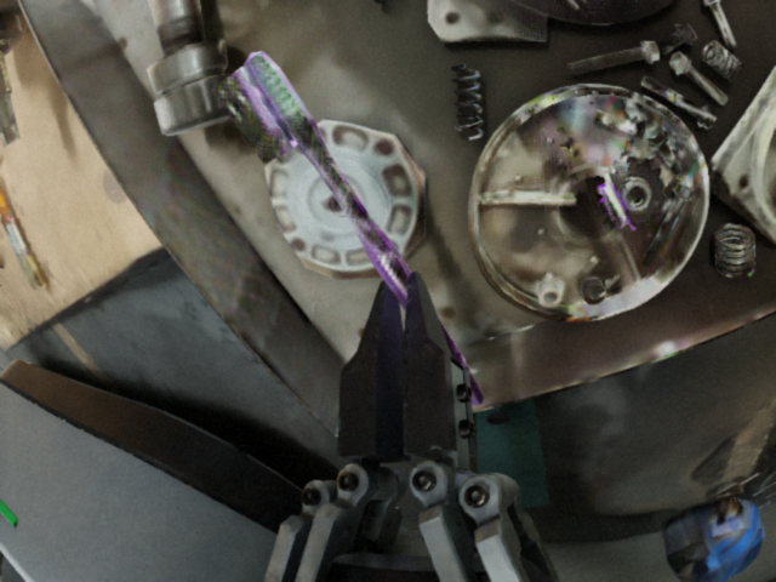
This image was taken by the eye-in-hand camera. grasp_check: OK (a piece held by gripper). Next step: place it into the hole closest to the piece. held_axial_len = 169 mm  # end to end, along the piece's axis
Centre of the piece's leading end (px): (478, 403)
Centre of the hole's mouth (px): (497, 418)
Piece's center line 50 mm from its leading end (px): (439, 343)
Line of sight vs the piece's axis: 34°
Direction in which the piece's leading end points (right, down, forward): [0.47, 0.68, 0.56]
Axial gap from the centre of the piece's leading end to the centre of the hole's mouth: 1.53 cm
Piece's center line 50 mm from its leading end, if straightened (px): (450, 327)
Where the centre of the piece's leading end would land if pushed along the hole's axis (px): (484, 421)
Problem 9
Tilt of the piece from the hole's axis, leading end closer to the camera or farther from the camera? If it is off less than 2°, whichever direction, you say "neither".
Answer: Farther
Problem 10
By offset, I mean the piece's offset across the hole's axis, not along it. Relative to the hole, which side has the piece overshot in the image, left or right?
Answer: Left
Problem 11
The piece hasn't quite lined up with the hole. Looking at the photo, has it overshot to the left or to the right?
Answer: It has overshot to the left.
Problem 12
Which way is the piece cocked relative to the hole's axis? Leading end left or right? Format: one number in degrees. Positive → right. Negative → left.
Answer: 7
